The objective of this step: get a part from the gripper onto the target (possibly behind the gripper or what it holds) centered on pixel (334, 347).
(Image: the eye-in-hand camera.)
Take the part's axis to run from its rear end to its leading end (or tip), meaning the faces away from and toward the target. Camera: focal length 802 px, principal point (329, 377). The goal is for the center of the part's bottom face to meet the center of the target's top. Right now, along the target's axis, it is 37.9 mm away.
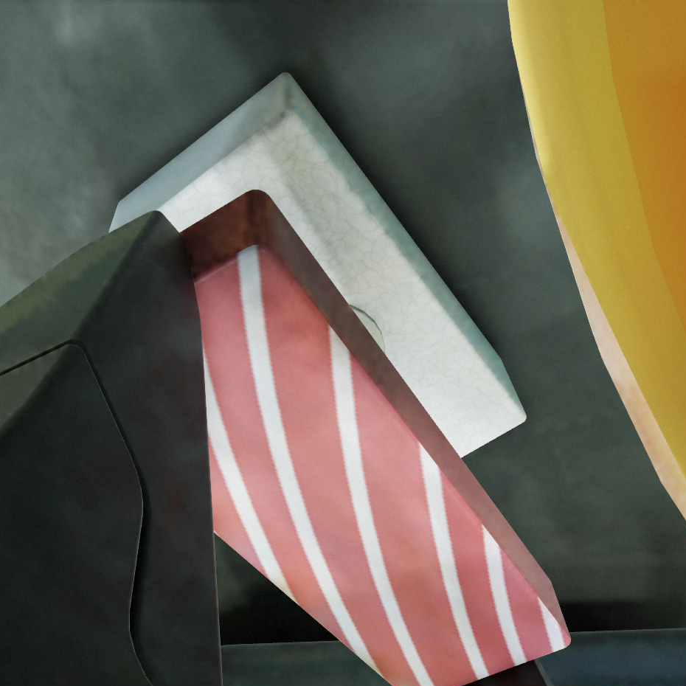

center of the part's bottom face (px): (349, 472)
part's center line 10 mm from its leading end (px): (359, 537)
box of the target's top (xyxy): [94, 103, 532, 517]
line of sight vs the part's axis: 47 degrees
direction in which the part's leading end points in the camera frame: [-0.09, -0.65, 0.76]
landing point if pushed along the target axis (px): (325, 311)
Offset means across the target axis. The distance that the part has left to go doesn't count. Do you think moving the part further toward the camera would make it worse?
Yes
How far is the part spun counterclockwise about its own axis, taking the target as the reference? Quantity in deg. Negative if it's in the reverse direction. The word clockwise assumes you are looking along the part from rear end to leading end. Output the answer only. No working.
-5
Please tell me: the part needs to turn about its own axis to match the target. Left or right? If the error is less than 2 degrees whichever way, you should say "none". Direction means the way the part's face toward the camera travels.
left
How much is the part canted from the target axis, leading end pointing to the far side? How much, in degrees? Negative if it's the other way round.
-5
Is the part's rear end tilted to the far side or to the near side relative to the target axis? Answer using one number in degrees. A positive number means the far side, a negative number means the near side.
5
